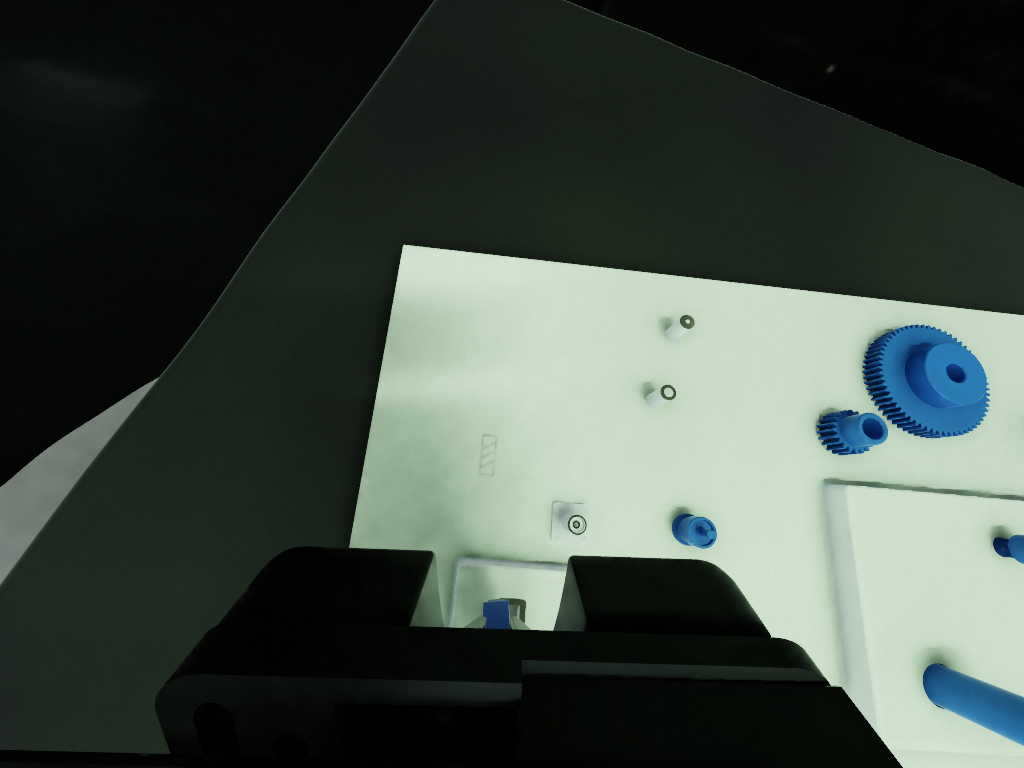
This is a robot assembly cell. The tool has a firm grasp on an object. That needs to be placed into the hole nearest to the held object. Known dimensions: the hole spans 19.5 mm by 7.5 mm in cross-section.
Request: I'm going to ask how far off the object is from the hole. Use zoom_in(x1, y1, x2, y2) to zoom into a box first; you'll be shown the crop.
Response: zoom_in(410, 530, 560, 680)
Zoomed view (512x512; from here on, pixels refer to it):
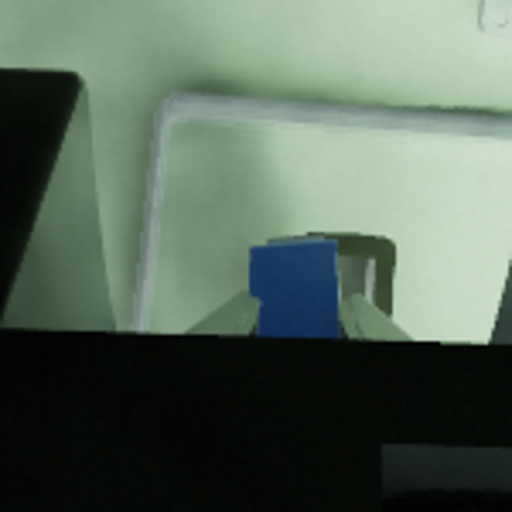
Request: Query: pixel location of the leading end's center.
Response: (300, 324)
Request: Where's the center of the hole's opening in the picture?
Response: (341, 342)
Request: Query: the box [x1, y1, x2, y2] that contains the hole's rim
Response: [303, 253, 377, 433]
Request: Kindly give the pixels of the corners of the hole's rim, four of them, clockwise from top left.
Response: (318, 253), (377, 257), (364, 433), (303, 429)
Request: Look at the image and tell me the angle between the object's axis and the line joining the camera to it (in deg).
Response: 15
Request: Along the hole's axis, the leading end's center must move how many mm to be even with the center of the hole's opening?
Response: 14.0 mm
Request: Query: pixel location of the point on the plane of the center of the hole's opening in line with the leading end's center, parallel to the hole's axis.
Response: (296, 287)
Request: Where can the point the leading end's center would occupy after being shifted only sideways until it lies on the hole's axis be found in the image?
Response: (349, 384)
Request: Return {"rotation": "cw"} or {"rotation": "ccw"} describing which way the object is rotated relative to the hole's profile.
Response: {"rotation": "ccw"}
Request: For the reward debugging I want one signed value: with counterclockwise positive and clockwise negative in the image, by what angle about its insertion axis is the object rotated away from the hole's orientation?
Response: 9°
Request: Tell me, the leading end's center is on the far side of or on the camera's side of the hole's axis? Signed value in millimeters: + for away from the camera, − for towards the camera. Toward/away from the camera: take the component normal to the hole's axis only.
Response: -7.1
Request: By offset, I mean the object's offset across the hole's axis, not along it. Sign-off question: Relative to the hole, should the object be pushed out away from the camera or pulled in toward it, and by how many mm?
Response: Out away from the camera, 7.1 mm
